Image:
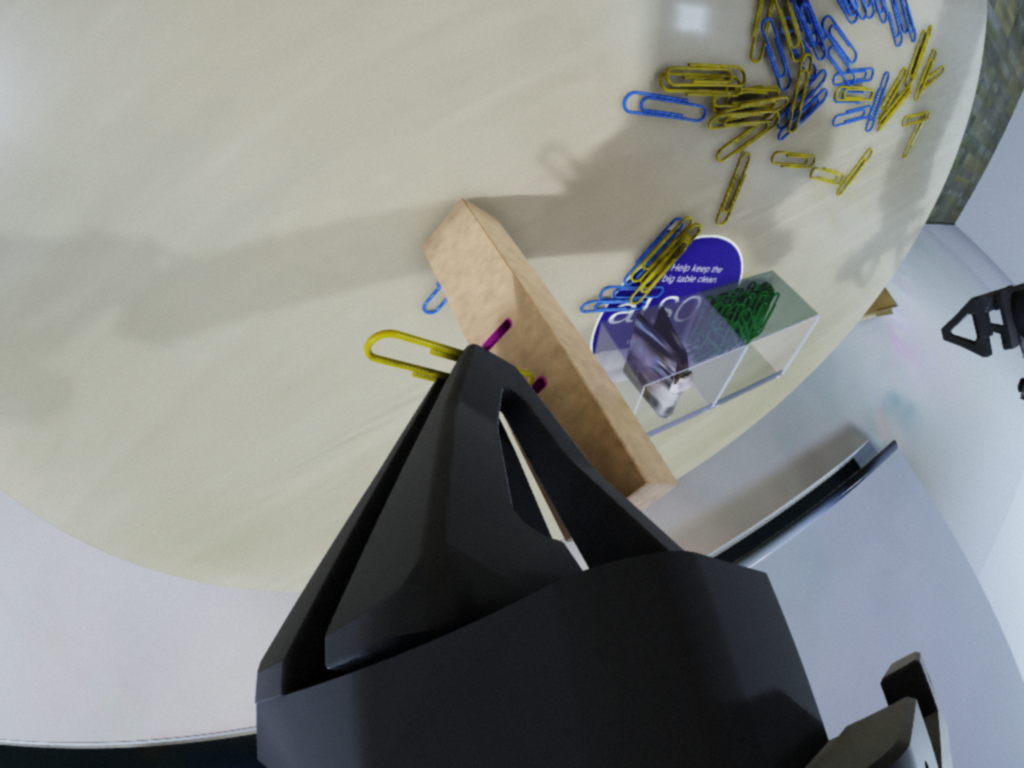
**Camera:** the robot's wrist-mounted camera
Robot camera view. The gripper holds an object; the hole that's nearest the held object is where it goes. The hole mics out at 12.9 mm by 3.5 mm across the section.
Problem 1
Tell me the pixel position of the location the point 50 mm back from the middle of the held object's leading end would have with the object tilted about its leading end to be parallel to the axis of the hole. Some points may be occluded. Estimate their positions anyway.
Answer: [368, 340]
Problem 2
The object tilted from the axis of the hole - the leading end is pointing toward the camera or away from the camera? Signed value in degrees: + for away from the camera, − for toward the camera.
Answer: 0
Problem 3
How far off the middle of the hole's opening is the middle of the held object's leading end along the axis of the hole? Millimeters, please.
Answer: 4.9 mm
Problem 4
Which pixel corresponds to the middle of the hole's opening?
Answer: [528, 394]
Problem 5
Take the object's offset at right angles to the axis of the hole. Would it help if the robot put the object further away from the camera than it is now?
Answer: Yes
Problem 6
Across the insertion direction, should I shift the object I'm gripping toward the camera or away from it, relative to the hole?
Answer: I should shift it away from the camera.
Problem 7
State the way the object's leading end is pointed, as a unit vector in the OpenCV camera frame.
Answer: [0.67, 0.18, 0.72]
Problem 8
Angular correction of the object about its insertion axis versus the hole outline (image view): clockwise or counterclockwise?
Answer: counterclockwise
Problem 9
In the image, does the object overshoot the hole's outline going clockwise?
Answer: Yes.
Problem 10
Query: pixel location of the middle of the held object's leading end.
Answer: [528, 387]
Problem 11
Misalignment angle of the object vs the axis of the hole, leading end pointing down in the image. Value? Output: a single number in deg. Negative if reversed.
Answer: -1
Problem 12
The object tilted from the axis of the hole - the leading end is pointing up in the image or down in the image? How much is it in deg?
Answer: Up, 1°
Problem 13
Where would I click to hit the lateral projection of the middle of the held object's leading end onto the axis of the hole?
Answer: [517, 391]
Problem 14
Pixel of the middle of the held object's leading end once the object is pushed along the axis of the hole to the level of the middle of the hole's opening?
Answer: [539, 390]
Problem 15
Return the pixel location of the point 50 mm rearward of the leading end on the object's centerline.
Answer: [366, 344]
